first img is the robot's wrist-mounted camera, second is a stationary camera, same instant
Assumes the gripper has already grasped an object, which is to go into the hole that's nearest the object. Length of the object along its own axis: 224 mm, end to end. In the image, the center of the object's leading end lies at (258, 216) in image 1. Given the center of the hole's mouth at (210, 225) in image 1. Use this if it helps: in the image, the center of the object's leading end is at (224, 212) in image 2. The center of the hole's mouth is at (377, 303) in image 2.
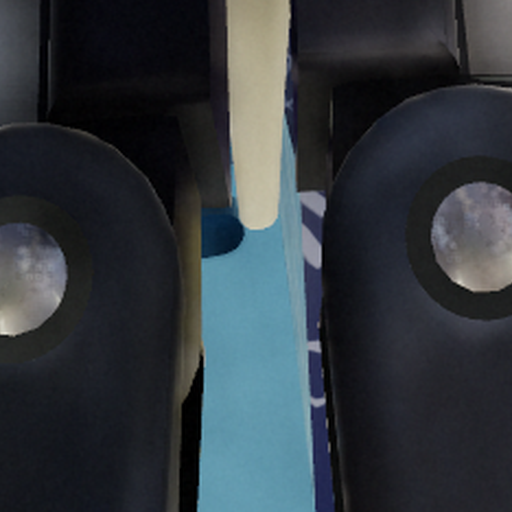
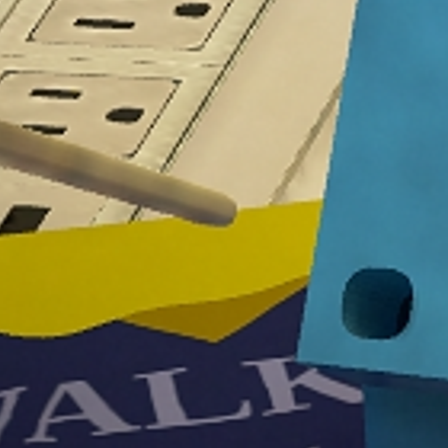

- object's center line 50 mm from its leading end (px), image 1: (254, 89)
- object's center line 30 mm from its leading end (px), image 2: (82, 168)
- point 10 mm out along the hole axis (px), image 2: (334, 288)
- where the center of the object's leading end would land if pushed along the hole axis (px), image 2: (337, 254)
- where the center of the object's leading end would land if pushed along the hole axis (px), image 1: (261, 257)
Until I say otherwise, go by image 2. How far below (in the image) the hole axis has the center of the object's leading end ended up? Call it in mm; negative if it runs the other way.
-3.5
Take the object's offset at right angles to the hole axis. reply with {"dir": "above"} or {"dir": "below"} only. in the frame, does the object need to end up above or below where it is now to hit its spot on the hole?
{"dir": "below"}
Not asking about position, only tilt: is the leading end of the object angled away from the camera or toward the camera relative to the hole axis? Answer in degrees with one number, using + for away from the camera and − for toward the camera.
0
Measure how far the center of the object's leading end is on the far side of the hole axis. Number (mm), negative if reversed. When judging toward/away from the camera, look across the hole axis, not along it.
6.8
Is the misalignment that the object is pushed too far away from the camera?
Yes
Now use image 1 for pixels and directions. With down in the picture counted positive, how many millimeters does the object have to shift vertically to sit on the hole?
-3.9 mm
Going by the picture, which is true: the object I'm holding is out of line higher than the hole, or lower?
lower
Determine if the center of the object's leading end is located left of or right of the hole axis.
right
